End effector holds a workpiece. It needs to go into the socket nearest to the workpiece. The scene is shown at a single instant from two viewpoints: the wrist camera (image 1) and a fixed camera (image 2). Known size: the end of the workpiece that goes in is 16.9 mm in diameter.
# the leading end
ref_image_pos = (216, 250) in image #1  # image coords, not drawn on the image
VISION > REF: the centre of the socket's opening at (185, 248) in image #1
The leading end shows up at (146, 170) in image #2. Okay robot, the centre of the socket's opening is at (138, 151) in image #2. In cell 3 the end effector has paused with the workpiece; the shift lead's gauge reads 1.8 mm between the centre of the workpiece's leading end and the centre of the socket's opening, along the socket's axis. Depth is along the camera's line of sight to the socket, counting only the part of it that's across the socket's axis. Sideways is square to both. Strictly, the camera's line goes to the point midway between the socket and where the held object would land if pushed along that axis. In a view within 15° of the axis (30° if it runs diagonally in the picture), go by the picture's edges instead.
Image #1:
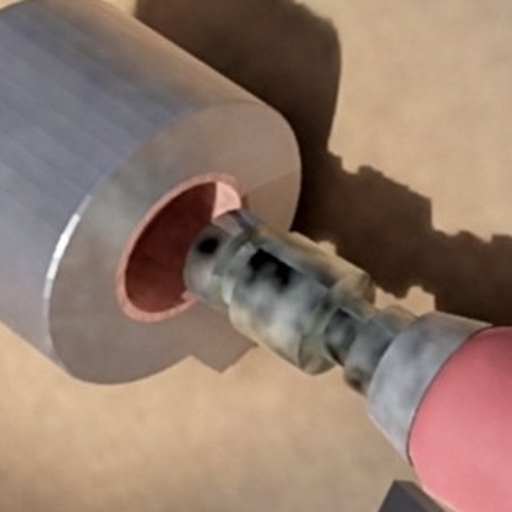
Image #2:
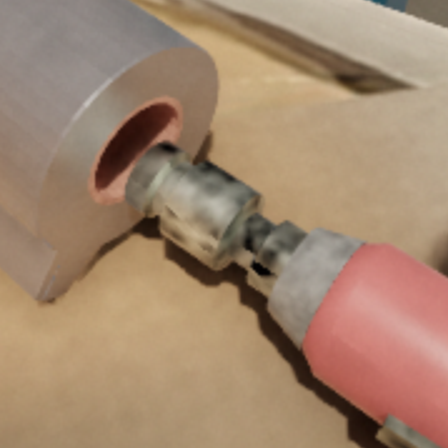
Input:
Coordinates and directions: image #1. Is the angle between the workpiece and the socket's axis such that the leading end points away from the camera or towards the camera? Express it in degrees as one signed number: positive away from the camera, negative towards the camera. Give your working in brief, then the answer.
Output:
Leading end at (216, 250)
30 mm back along its center line: (370, 343)
If it were straight, that would be at (365, 355)
The difference has a component of 2.9 px towards the camera
At about 2.86 px/mm, that's 2.9 / 2.86 = 1.0 mm
Its rear end leans asin(1.0 / 30) = 2° that way, so its leading end points away from the camera
So: 2
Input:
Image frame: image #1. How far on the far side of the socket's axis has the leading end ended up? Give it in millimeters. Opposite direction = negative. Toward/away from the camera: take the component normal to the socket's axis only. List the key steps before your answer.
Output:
Image #1: leading end at (216, 250), socket at (185, 248)
Image #2: leading end at (146, 170), socket at (138, 151)
Let g be the gap along the axis, d the offset away from image #1's camera, and s the offset downward in image #1
s ≈ -2.4 mm
In image #1 it looks 3.7 mm out along the axis: 0.84 g + 0.54 d = 3.7
In image #2 it looks 2.1 mm across the axis (down is positive): 0.84 d + 0.54 s = 2.1
Solving: g = 1.8 mm, d = 4.0 mm
So: 4.0
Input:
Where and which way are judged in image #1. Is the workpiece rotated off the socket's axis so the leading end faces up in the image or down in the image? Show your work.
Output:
Leading end at (216, 250)
30 mm back along its center line: (370, 343)
If it were straight, that would be at (365, 355)
The difference has a component of 12.0 px up in the image
At about 6.97 px/mm, that's 12.0 / 6.97 = 1.7 mm
Its rear end leans asin(1.7 / 30) = 3° that way, so its leading end points down in the image
So: Down
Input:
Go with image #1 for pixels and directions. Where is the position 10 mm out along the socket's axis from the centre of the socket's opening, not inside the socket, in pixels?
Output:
(234, 283)
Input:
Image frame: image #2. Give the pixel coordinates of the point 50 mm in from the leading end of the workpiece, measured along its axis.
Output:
(353, 308)
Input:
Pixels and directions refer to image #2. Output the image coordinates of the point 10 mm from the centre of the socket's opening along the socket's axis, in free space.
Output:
(174, 178)
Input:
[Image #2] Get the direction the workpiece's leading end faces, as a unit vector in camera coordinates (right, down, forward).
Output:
[-0.83, -0.46, 0.32]
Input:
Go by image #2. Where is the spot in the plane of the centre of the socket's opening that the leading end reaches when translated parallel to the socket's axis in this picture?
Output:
(140, 165)
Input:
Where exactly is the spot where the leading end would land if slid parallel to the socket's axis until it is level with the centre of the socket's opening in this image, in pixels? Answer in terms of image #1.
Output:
(207, 244)
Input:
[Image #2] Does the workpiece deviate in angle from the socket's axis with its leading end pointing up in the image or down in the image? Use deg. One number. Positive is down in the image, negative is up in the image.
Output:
3
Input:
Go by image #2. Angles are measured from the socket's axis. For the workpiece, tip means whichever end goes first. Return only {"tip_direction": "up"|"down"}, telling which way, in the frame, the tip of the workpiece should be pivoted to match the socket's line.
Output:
{"tip_direction": "up"}
